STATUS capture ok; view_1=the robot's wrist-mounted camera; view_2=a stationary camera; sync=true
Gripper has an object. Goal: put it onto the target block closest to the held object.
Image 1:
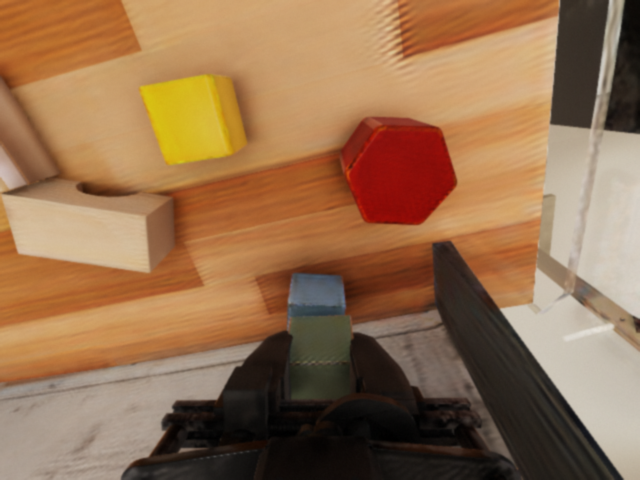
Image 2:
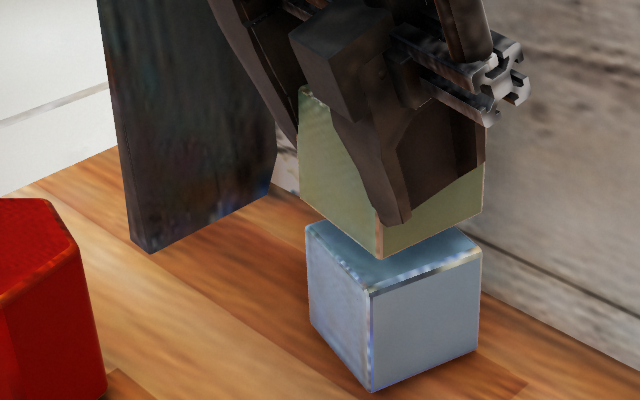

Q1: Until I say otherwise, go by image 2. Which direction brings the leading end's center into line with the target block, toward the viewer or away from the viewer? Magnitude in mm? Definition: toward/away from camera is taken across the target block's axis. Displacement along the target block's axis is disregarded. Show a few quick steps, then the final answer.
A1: Image 2: leading end at (390, 205), target block at (391, 235)
Image 1: leading end at (321, 338), target block at (315, 327)
Let g be the gap along the axis, d the offset away from image 2's camera, and s the offset to the right in image 2
s ≈ -0.3 mm
In image 2 it looks 6.7 mm out along the axis: 0.82 g + 0.58 d = 6.7
In image 1 it looks 3.6 mm across the axis (right is positive): 0.84 d - 0.54 s = 3.6
Solving: g = 5.3 mm, d = 4.1 mm
Answer: toward, 4.1 mm
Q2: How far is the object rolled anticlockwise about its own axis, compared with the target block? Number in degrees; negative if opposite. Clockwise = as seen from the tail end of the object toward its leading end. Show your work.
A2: Across its leading end, its midline runs from (336, 229) to (440, 183)
Matched to the target block, that would run from (332, 225) to (445, 187)
So it's rolled about 7° anticlockwise
Answer: 7
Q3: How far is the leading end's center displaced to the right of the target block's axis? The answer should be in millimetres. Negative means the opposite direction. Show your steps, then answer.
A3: Leading end at (390, 205), target block at (391, 235)
Gap along the axis ≈ 5.3 mm
Pushed straight on, it lands at (390, 225)
Its miss has a component of 1.2 px to the left
Scale that way ≈ 4.47 px/mm
Offset = 1.2 / 4.47 = 0.3 mm
Answer: -0.3
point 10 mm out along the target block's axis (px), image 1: (314, 341)
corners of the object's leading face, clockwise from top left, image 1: (289, 315), (350, 314), (351, 358), (295, 360)
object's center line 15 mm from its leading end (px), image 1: (321, 361)
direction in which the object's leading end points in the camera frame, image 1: [0.02, -0.43, 0.90]
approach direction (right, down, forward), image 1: [0.01, -0.44, 0.90]
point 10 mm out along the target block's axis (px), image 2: (391, 198)
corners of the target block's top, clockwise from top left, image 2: (302, 223), (412, 186), (485, 248), (367, 292)
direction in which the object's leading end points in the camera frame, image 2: [0.04, 0.83, 0.55]
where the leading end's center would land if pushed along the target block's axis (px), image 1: (321, 330)
